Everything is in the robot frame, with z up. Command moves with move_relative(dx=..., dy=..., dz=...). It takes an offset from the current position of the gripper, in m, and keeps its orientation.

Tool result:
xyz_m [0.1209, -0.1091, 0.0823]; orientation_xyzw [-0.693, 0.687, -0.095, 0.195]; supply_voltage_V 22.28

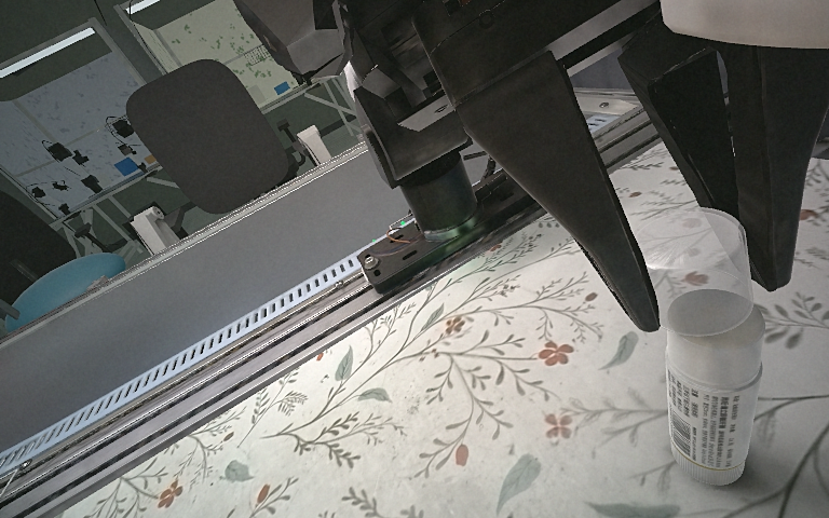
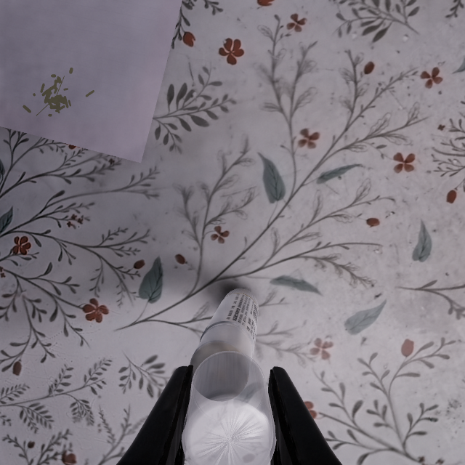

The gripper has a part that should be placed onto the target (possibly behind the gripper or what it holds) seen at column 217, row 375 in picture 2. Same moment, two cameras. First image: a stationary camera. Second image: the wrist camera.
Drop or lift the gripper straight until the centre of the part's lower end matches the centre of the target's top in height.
move_relative(dx=0.0000, dy=0.0000, dz=-0.0067)
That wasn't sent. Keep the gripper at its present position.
move_relative(dx=0.0000, dy=0.0000, dz=0.0000)
